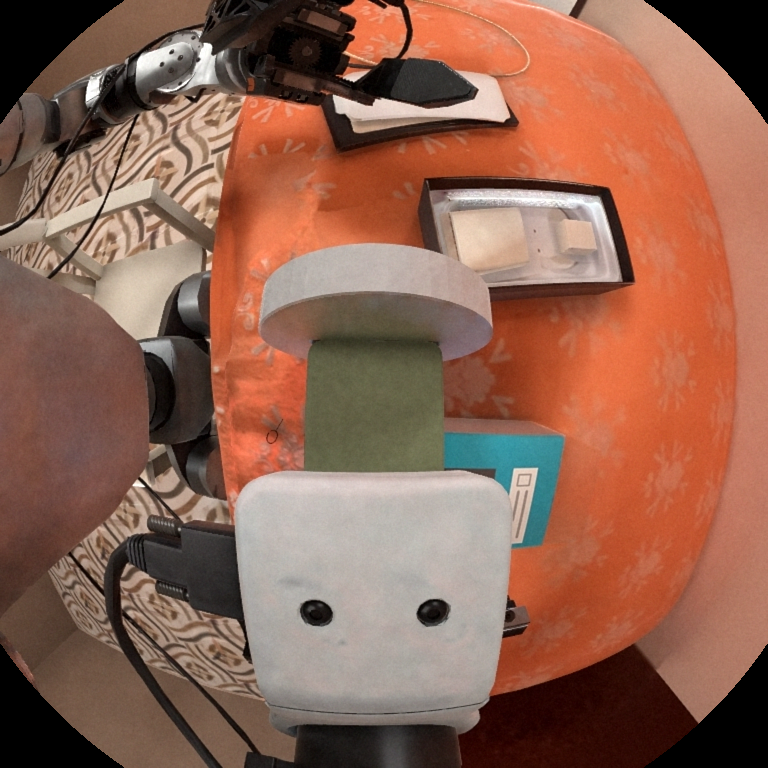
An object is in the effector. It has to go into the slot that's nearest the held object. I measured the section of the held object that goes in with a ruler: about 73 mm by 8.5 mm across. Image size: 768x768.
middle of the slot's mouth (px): (375, 342)
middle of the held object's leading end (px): (375, 341)
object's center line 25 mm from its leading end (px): (374, 386)
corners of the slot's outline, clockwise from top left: (307, 339), (443, 341), (439, 346), (311, 344)
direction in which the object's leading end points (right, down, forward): [0.01, -0.98, 0.17]
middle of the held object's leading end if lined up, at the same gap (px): (375, 342)
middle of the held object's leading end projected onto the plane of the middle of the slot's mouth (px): (375, 341)
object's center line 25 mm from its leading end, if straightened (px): (374, 386)
